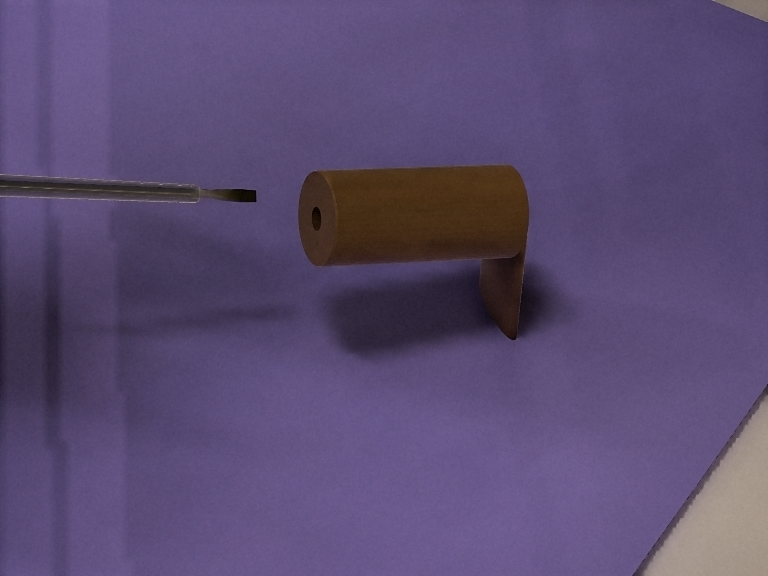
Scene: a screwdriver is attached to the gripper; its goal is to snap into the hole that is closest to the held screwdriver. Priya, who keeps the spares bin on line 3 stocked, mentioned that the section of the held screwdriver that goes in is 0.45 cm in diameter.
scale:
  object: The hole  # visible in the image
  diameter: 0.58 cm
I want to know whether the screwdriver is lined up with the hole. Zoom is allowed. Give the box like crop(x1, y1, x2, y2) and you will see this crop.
crop(150, 90, 380, 320)
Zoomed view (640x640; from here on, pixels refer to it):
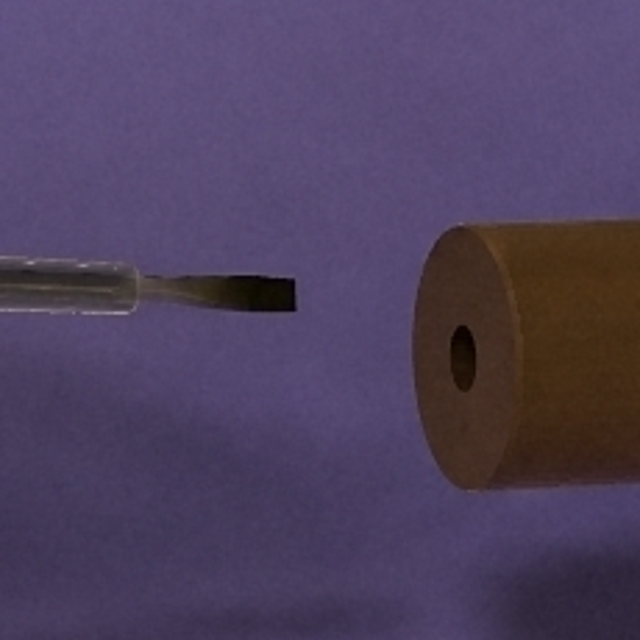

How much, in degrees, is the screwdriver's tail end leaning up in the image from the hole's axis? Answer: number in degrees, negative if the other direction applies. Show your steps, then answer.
Leading end at (295, 296)
20 mm back along its center line: (68, 286)
If it were straight, that would be at (71, 304)
The difference has a component of 18.1 px up in the image
At about 12.02 px/mm, that's 18.1 / 12.02 = 1.5 mm
Its tail end leans asin(1.5 / 20) = 4° that way, so its leading end points down in the image
Answer: 4

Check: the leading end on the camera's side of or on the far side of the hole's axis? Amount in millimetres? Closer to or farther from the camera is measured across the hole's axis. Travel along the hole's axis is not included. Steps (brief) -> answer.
Leading end at (295, 296), hole at (463, 358)
Gap along the axis ≈ 12.7 mm
Pushed straight in, it lands at (434, 291)
Its miss has a component of 26.4 px away from the camera
Scale that way ≈ 4.57 px/mm
Offset = 26.4 / 4.57 = 5.8 mm
Answer: Far side, 5.8 mm
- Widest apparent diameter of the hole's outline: 68 px
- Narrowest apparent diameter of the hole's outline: 26 px
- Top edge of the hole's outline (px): (461, 324)
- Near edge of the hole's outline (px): (476, 358)
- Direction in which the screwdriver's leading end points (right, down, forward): [0.92, 0.03, 0.38]
